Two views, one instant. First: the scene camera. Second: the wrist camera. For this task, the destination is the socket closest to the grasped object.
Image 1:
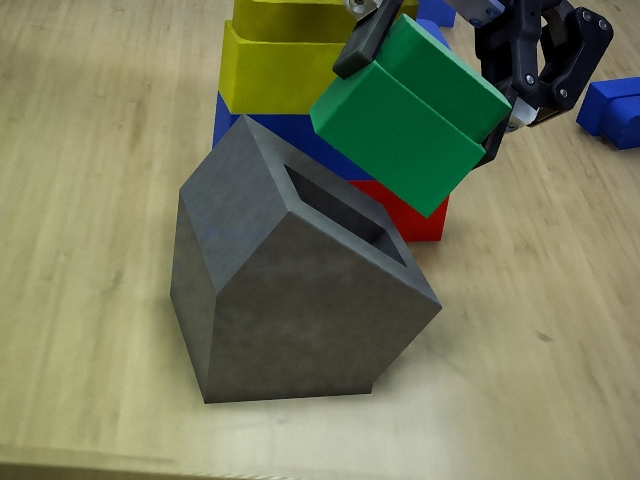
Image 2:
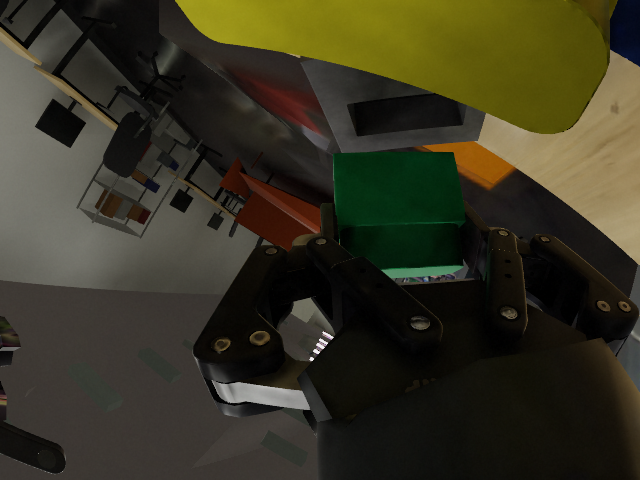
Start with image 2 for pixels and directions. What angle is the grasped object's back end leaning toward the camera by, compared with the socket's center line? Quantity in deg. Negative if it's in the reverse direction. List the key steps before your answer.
If it were straight, the grasped object would be seen about 63° from end-on
It's seen about 62° from end-on
Its back end leans 63 - 62 = 1° toward the camera, so its leading end points away from the camera
Answer: 1
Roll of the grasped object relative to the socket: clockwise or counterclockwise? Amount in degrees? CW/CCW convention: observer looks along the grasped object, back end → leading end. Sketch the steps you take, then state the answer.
Across its leading end, its midline runs from (333, 167) to (445, 165)
Matched to the socket, that would run from (334, 173) to (448, 159)
So it's rolled about 13° clockwise
Answer: Clockwise, 13°
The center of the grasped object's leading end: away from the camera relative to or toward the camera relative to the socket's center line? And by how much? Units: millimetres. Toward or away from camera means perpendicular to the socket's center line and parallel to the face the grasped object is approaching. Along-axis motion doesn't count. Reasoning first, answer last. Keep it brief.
Image 2: leading end at (391, 166), socket at (409, 114)
Image 1: leading end at (367, 164), socket at (345, 215)
Let g be the gap along the axis, d the offset away from image 2's camera, and s the offset to the right in image 2
s ≈ -14.4 mm
In image 2 it looks 26.1 mm out along the axis: 0.82 g + 0.58 d + 0.03 s = 26.1
In image 1 it looks 22.8 mm out along the axis: 0.97 g - 0.2 d + 0.13 s = 22.8
Solving: g = 27.0 mm, d = 7.6 mm
Answer: Away, 7.6 mm
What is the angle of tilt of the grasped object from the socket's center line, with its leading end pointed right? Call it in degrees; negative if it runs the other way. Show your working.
Leading end at (391, 166)
50 mm back along its center line: (401, 256)
If it were straight, that would be at (400, 257)
The difference has a component of 0.8 px right
At about 2.01 px/mm, that's 0.8 / 2.01 = 0.4 mm
Its back end leans asin(0.4 / 50) = 0° that way
Answer: 0
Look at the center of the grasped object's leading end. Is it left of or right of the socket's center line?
Left
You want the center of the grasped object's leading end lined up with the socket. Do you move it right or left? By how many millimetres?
Right, 14.4 mm
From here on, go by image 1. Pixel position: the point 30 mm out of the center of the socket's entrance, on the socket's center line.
(389, 165)
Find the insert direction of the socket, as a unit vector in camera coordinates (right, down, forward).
[-0.64, 0.73, 0.26]
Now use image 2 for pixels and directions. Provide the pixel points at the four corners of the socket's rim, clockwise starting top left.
(346, 104), (469, 90), (463, 125), (357, 136)
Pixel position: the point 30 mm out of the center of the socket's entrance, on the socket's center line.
(417, 161)
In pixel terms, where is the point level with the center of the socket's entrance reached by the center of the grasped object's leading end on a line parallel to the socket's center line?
(385, 125)
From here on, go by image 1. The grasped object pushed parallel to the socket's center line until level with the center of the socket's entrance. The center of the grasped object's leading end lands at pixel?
(327, 210)
